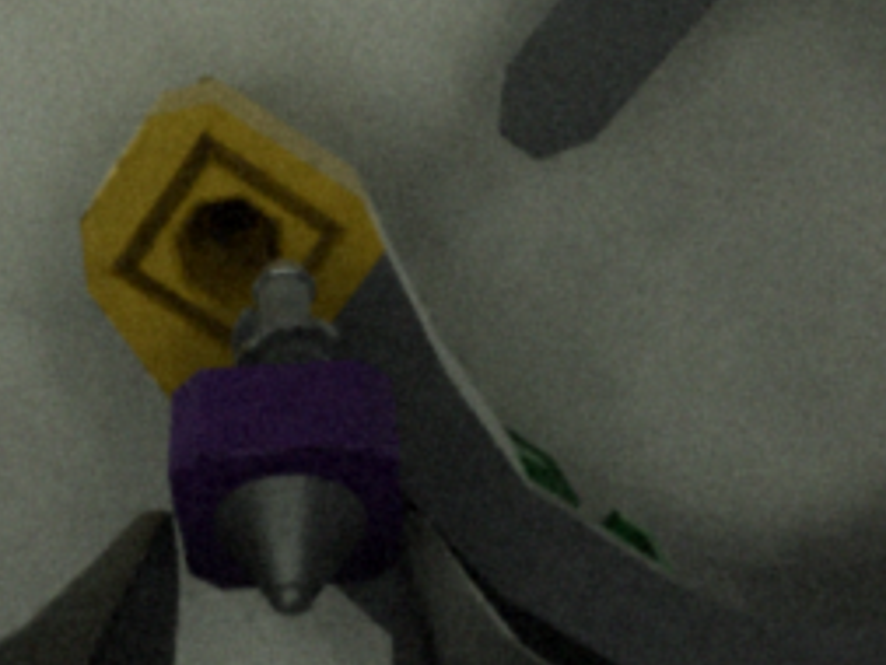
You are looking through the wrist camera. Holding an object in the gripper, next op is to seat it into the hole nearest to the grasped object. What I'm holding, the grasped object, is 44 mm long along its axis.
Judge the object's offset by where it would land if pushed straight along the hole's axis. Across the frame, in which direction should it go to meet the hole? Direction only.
left

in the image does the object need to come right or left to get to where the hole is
left

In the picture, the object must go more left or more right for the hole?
More left

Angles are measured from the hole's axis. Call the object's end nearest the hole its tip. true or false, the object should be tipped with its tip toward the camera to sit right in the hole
false

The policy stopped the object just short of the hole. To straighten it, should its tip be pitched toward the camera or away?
Its tip should be pitched away from the camera.

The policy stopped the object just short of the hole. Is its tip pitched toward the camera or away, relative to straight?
Its tip is pitched toward the camera.

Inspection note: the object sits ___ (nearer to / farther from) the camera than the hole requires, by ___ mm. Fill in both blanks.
Nearer to, 1.0 mm

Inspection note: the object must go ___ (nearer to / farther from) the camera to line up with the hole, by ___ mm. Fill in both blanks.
Farther from, 1.0 mm

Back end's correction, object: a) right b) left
b

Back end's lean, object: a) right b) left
a

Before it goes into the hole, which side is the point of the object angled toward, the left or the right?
It's angled toward the left.
